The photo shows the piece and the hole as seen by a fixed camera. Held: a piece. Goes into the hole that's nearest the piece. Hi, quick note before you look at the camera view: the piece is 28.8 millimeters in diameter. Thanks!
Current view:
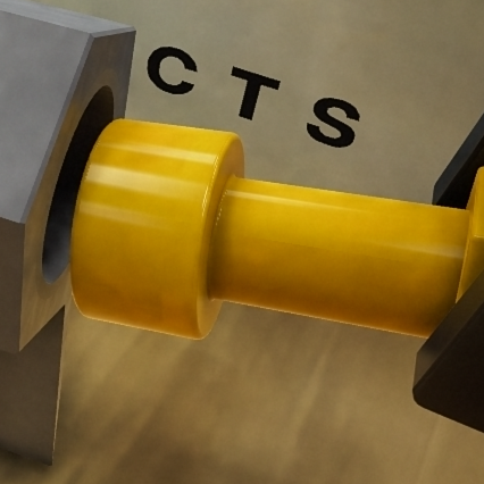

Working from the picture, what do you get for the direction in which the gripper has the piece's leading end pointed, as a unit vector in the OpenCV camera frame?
[-0.92, -0.17, 0.36]
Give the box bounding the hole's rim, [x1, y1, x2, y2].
[42, 85, 113, 283]
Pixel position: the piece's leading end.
(102, 218)
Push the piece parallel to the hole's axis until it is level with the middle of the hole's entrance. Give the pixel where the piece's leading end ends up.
(70, 208)
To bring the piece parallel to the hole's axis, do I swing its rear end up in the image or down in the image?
Down
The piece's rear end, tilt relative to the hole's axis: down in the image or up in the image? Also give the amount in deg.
Up, 7 degrees
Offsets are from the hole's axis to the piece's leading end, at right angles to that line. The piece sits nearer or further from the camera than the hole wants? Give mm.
Nearer, 1.2 mm.
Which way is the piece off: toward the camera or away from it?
Toward the camera, 1.2 mm.
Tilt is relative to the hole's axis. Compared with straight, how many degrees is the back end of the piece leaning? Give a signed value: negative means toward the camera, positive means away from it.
-6°
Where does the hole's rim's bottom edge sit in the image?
(50, 283)
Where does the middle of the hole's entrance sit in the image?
(79, 186)
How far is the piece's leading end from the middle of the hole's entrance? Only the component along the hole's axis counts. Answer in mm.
4.9 mm
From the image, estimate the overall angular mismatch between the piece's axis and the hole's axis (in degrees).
10 degrees
